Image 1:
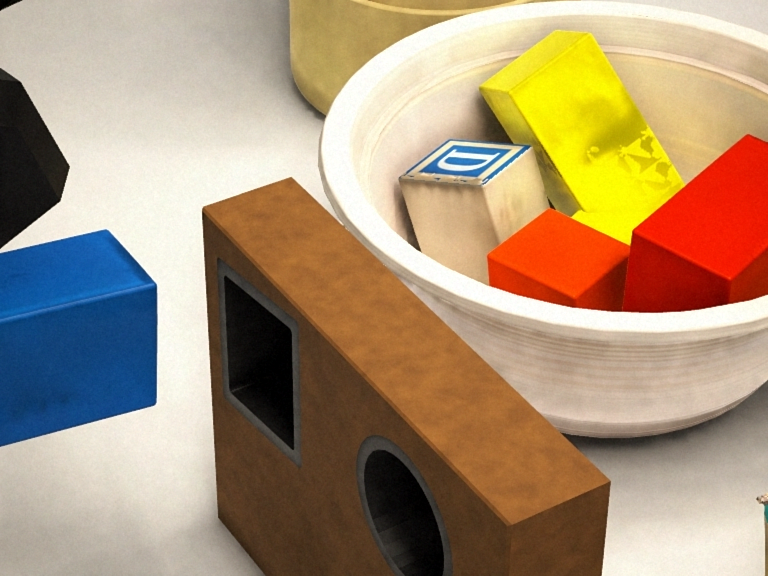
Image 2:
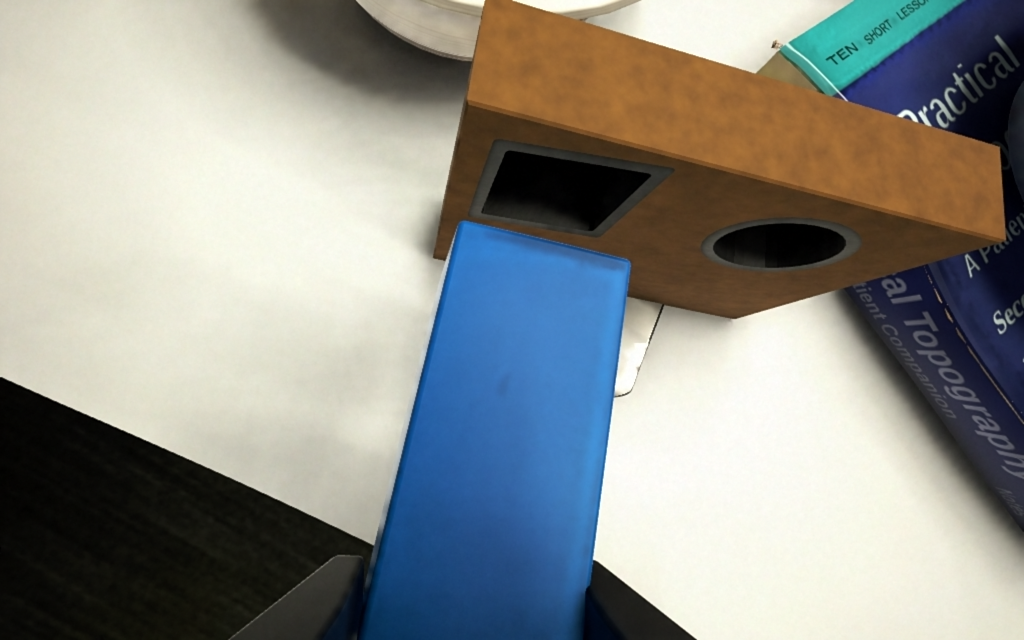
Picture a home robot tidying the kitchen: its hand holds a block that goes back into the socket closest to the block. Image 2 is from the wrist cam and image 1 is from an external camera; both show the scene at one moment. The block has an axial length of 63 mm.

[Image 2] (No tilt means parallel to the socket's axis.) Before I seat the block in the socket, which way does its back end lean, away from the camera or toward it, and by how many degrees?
Toward the camera, by 5 degrees.

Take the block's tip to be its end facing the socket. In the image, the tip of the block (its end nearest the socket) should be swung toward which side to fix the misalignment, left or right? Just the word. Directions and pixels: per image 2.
left

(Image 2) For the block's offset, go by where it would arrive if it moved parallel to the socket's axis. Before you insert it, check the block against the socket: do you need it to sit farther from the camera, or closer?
Farther

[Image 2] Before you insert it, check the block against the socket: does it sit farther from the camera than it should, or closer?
Closer

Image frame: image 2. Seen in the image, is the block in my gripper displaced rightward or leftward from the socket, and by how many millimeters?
Leftward, 5.0 mm

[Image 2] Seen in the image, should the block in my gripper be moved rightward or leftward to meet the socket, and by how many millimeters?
Rightward, 5.0 mm

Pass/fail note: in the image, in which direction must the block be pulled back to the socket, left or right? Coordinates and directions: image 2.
Right
